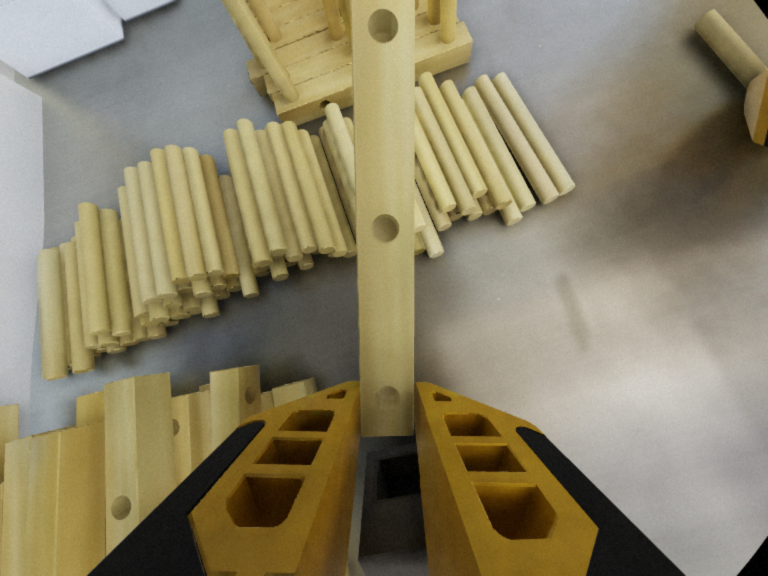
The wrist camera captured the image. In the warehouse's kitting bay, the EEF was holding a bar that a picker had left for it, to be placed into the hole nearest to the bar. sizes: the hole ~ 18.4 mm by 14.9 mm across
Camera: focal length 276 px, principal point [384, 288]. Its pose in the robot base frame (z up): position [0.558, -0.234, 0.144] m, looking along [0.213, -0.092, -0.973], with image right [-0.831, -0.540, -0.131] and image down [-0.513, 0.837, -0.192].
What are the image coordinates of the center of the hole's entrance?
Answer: [401, 474]
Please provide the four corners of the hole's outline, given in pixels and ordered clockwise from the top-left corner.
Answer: [377, 460], [423, 451], [428, 491], [376, 500]
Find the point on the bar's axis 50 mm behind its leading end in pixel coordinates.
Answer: [385, 281]
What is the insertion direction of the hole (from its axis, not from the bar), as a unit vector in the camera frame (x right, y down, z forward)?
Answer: [0.27, 0.91, 0.31]
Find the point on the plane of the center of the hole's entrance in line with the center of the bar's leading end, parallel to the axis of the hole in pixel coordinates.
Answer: [402, 467]
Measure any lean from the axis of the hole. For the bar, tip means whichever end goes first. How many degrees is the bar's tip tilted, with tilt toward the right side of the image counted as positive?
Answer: -17.3°
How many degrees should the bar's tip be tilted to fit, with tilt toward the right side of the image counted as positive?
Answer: 17.3°
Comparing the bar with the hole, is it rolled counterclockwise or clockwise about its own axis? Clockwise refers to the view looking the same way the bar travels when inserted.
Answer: Counterclockwise
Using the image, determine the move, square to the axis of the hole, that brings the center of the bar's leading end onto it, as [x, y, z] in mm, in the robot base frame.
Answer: [-0.6, 1.4, 2.2]
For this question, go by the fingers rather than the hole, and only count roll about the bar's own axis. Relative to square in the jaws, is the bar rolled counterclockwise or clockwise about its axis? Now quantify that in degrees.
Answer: Counterclockwise, 2.4°
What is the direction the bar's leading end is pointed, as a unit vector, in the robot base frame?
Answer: [-0.49, 0.81, -0.32]
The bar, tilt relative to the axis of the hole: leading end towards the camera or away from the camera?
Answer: Towards
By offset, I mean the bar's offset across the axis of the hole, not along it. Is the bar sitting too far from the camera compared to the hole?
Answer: Yes
